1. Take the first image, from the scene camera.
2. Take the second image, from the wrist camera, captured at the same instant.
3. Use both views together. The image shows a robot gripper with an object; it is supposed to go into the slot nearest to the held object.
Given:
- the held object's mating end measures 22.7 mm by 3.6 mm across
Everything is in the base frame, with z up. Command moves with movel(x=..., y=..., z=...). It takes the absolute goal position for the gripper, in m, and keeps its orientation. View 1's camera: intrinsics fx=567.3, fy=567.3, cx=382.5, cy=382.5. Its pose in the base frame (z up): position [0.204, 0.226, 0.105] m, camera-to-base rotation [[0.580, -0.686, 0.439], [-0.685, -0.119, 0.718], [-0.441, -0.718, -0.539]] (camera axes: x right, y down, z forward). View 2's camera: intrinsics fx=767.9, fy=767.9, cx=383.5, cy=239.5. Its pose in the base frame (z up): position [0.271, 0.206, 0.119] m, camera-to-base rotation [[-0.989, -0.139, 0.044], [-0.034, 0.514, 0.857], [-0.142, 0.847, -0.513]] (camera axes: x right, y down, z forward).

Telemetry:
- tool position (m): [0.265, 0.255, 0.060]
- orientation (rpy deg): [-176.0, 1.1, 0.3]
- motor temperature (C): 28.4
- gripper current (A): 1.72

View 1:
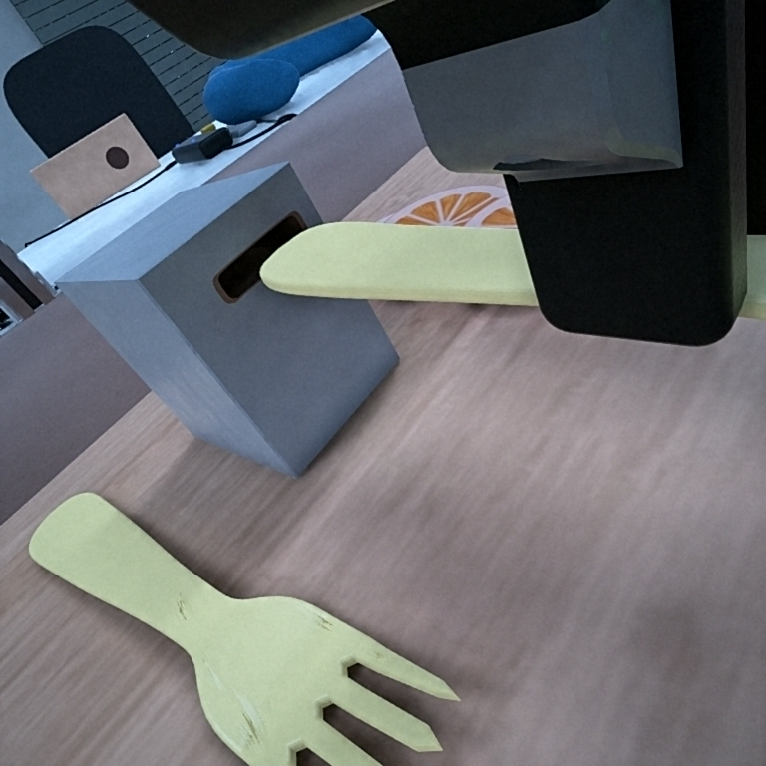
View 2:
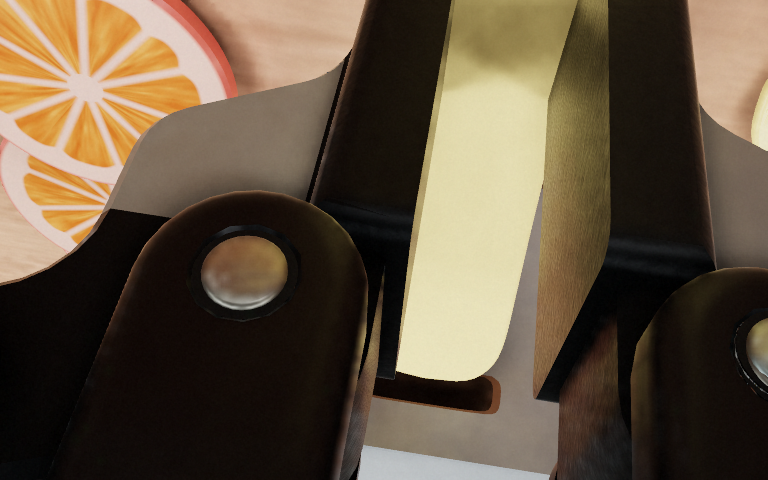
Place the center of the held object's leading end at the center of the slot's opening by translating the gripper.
movel(x=0.265, y=0.262, z=0.060)

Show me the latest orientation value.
[-176.0, 1.1, 0.3]
